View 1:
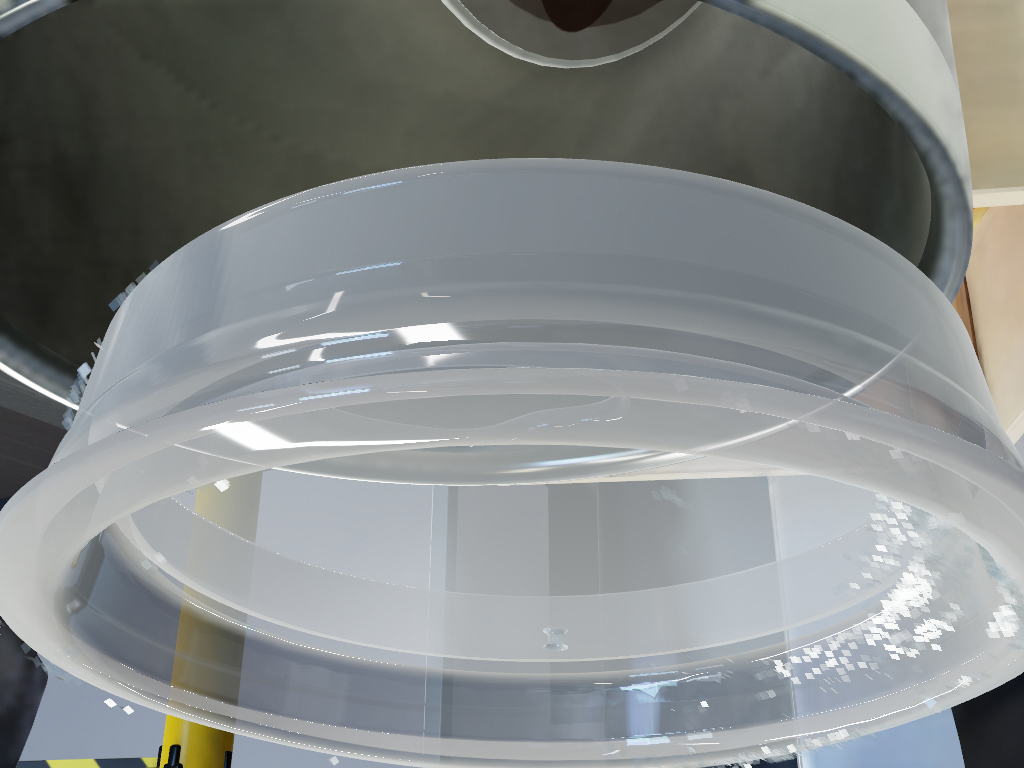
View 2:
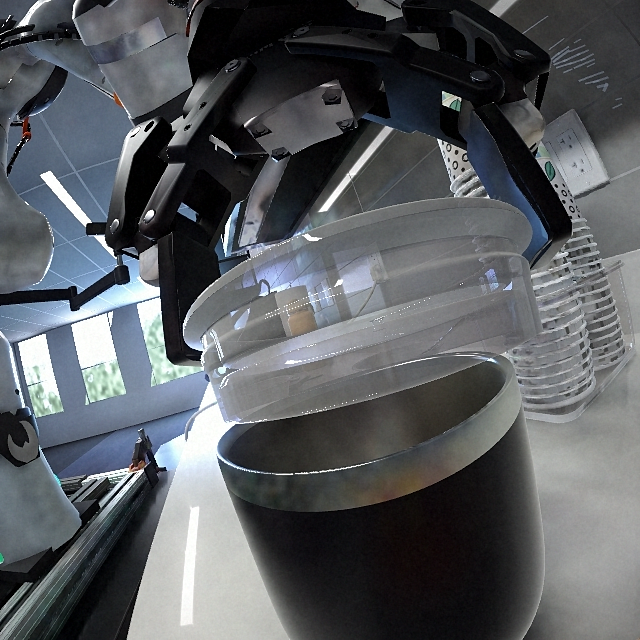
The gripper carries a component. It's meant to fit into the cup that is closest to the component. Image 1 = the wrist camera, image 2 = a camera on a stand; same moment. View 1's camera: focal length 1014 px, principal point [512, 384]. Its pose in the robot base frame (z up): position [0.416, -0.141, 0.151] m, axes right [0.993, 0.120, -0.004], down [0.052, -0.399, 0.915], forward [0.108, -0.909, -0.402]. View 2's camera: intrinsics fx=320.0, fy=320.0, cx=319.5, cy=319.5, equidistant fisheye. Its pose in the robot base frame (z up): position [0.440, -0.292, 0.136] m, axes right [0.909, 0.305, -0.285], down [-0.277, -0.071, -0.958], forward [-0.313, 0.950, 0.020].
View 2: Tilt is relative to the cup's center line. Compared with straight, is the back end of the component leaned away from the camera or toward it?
Away from the camera
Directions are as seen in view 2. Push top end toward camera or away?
toward
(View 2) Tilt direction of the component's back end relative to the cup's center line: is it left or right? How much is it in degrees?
0 degrees
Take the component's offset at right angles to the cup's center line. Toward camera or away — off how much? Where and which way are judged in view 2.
11.1 mm toward the camera.
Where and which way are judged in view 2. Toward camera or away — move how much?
11.1 mm away from the camera.
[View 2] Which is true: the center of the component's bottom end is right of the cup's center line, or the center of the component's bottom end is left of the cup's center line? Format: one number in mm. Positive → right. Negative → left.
6.2
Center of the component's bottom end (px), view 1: [528, 450]
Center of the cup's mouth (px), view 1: [438, 330]
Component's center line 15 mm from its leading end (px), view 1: [527, 620]
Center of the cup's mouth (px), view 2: [361, 398]
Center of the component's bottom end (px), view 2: [382, 376]
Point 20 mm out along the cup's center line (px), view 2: [339, 324]
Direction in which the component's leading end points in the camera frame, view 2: [0.26, 0.95, -0.16]
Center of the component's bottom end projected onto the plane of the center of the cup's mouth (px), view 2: [389, 402]
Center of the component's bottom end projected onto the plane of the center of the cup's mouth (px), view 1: [528, 383]
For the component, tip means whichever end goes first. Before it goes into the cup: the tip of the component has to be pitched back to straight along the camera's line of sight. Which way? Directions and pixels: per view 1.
Toward the lens
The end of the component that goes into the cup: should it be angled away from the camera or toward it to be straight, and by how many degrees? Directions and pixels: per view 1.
Toward the camera, 8°
